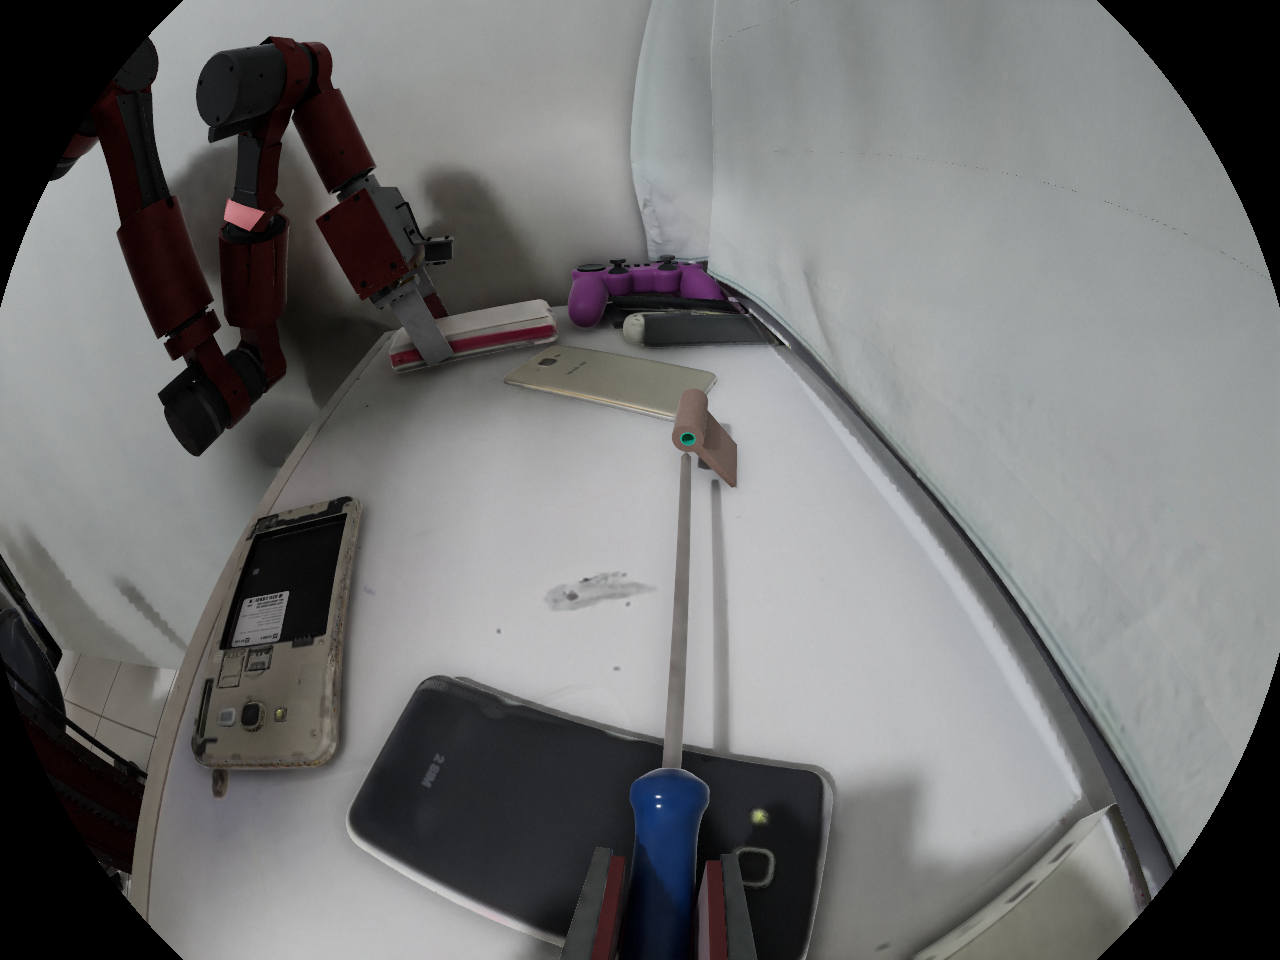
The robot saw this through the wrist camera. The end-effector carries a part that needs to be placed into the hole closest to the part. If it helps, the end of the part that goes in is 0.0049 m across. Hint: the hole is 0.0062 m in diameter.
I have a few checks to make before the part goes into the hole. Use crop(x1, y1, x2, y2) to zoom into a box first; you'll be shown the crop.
crop(650, 410, 750, 510)
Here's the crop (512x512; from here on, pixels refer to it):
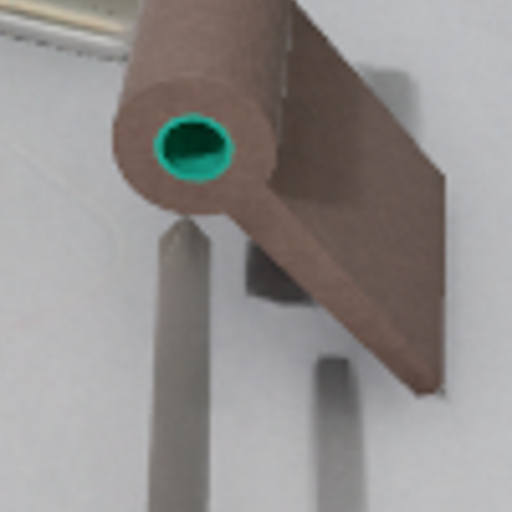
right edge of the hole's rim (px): (226, 153)
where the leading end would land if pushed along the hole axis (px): (197, 142)
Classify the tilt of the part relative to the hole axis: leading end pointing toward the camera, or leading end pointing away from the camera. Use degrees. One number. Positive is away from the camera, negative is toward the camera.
1
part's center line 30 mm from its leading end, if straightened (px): (150, 428)
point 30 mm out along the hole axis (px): (162, 341)
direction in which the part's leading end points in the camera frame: [0.09, -0.61, 0.78]
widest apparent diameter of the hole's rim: 65 px
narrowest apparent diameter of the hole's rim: 54 px
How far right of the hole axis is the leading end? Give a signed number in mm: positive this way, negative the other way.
0
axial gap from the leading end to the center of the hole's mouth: 12 mm
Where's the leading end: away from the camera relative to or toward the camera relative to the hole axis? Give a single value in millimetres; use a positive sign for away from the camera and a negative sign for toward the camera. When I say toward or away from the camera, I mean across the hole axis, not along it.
-1
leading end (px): (185, 216)
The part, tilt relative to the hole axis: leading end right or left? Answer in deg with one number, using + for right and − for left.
-5
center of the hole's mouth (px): (194, 148)
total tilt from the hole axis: 5°
